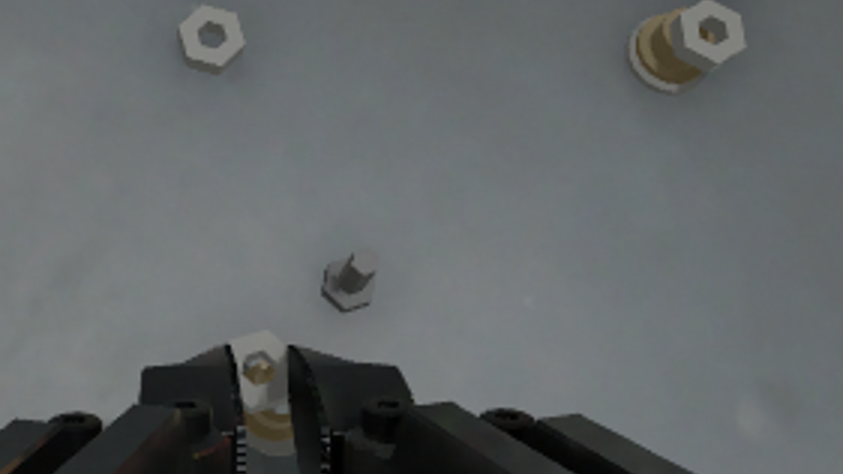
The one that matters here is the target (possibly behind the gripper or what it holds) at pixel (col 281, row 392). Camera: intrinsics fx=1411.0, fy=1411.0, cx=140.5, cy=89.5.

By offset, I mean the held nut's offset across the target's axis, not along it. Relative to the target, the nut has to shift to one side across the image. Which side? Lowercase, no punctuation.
right

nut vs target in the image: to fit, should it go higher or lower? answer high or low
low

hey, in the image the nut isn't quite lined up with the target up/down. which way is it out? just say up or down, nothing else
up

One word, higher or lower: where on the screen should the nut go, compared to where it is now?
lower
